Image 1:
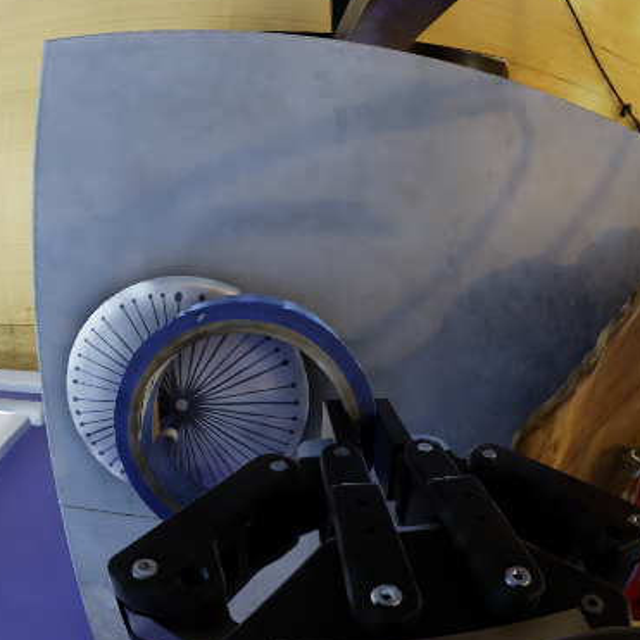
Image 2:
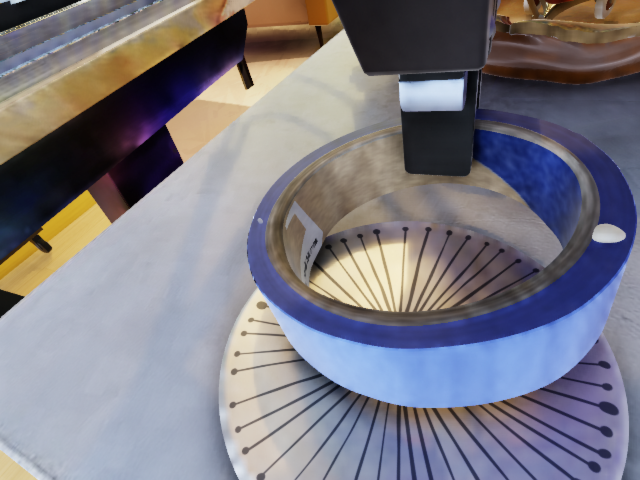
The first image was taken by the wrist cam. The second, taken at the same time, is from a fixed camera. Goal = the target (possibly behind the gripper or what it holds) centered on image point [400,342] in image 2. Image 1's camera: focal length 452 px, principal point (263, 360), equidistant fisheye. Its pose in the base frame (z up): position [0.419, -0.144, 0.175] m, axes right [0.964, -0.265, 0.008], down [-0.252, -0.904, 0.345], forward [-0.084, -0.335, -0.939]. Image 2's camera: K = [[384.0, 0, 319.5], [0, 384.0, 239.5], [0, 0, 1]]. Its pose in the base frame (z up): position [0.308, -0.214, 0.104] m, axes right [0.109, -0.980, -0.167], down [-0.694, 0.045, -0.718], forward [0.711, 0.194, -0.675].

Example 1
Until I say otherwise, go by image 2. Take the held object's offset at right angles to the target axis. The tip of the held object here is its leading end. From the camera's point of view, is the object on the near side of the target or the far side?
The far side.
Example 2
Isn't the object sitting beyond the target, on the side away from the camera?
Yes
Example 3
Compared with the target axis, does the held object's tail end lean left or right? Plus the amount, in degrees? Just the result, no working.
6 degrees left
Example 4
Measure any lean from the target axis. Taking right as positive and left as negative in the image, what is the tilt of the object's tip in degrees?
6°
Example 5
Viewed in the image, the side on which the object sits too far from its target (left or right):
Right
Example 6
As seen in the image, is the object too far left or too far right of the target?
Too far right
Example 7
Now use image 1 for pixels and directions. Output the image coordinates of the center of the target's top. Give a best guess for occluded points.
(182, 404)
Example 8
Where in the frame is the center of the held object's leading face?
(246, 414)
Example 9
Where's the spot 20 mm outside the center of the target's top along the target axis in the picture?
(174, 428)
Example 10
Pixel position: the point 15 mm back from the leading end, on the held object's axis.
(244, 429)
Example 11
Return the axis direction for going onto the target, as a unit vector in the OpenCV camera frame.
[-0.01, -0.35, 0.94]
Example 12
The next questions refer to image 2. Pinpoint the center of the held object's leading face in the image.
(422, 256)
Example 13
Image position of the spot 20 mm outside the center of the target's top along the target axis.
(398, 297)
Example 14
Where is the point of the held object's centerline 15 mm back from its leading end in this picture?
(417, 220)
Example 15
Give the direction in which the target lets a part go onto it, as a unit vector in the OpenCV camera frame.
[0.17, 0.72, 0.68]
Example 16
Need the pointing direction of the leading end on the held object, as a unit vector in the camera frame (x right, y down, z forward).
[0.27, 0.72, 0.64]
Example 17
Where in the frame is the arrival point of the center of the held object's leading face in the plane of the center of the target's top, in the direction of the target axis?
(422, 271)
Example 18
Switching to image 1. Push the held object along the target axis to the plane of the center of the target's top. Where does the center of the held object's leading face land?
(247, 406)
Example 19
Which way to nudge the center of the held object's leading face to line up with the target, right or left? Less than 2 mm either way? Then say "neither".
left
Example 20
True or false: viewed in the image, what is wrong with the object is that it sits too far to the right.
True
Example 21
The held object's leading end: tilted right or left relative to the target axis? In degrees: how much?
2 degrees right
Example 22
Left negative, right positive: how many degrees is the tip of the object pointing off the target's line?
2°
